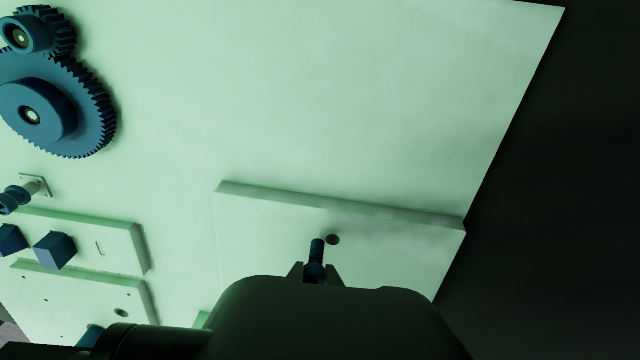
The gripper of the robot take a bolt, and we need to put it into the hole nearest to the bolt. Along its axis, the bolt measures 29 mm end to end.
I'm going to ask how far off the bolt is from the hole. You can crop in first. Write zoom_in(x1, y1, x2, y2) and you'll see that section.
zoom_in(260, 210, 360, 310)
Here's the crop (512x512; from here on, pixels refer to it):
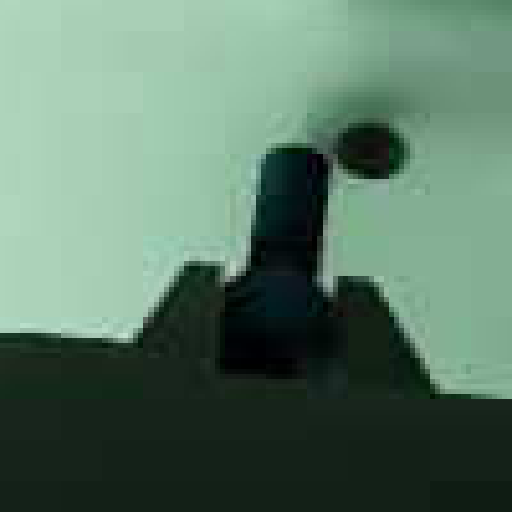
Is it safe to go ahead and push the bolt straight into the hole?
Not yet. Swing the bolt's back end 3° towards the camera, pivoting on its leading end. Move the bolt 8.7 mm right. Then slide it straight in.
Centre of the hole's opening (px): [371, 152]
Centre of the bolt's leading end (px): [296, 165]
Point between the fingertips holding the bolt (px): [263, 304]
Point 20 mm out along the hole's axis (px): [358, 280]
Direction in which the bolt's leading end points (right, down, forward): [0.10, -0.58, 0.81]
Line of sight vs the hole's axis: 44°
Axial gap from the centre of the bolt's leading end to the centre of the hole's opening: 4.0 mm
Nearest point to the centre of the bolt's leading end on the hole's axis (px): [369, 176]
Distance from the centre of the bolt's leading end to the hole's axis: 8.7 mm
